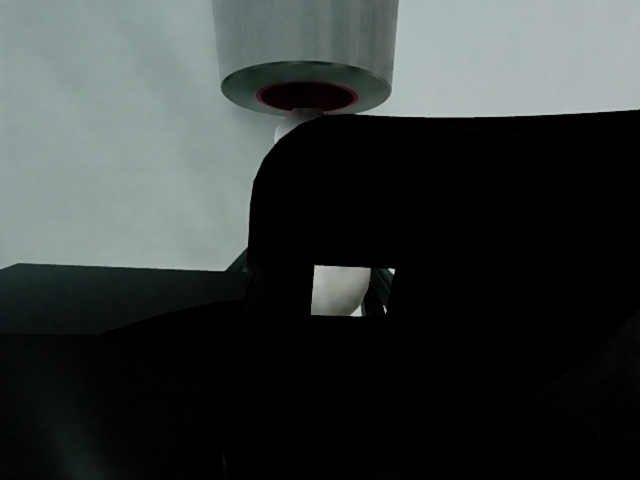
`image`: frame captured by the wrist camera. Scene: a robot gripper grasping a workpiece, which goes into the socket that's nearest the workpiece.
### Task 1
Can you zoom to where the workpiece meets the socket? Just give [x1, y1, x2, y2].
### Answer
[230, 0, 440, 210]
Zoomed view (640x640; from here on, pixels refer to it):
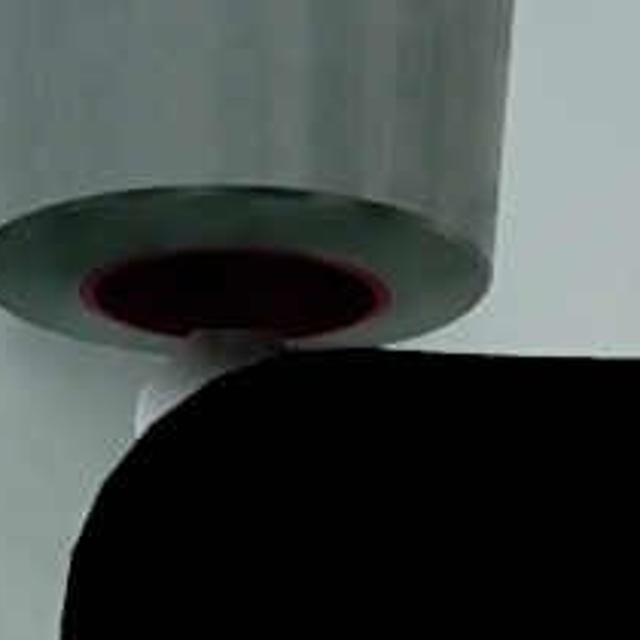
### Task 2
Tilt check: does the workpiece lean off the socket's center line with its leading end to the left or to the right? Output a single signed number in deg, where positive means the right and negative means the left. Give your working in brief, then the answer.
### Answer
Leading end at [234, 329]
10 mm back along its center line: [235, 416]
If it were straight, that would be at [235, 416]
The difference has a component of 0.2 px to the right
At about 7.71 px/mm, that's 0.2 / 7.71 = 0.0 mm
Its rear end leans asin(0.0 / 10) = 0° that way
Answer: 0
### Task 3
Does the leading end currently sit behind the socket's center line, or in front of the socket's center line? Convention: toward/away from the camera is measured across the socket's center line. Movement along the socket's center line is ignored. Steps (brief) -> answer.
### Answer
Leading end at [234, 329], socket at [236, 305]
Gap along the axis ≈ 3.6 mm
Pushed straight in, it lands at [233, 295]
Its miss has a component of 9.4 px toward the viewer
Scale that way ≈ 2.48 px/mm
Offset = 9.4 / 2.48 = 3.8 mm
Answer: in front
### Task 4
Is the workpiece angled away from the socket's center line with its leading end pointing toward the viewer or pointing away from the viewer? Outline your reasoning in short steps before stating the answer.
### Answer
If it were straight, the workpiece would be seen about 76° from end-on
It's seen about 91° from end-on
Its rear end leans 91 - 76 = 15° away from the viewer, so its leading end points toward the viewer
Answer: toward
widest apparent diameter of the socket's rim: 285 px
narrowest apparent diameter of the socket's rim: 87 px
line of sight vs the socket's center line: 75 degrees
